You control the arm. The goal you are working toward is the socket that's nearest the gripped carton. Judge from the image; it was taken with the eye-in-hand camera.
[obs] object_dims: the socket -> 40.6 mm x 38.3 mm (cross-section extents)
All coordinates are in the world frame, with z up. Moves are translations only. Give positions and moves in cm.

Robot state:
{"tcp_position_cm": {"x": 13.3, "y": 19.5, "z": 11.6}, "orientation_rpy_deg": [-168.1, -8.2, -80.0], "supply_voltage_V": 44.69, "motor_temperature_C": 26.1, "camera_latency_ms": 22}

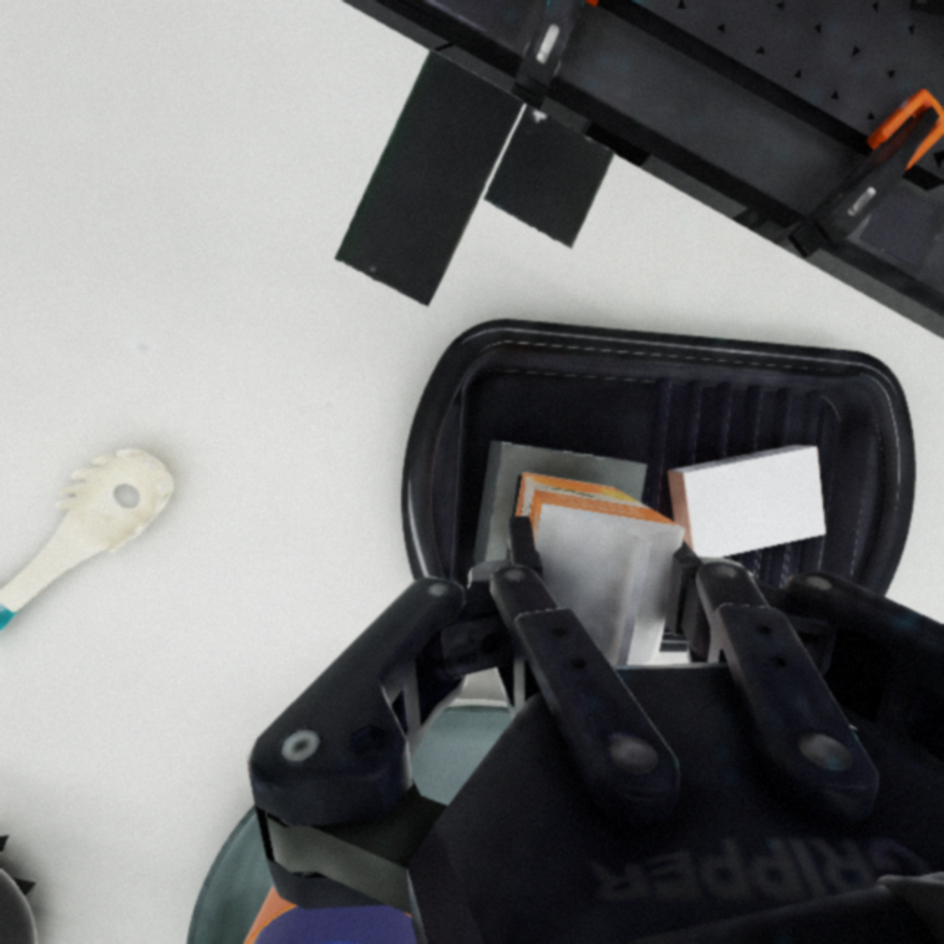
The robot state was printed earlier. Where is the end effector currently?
{"x": 13.3, "y": 19.5, "z": 11.6}
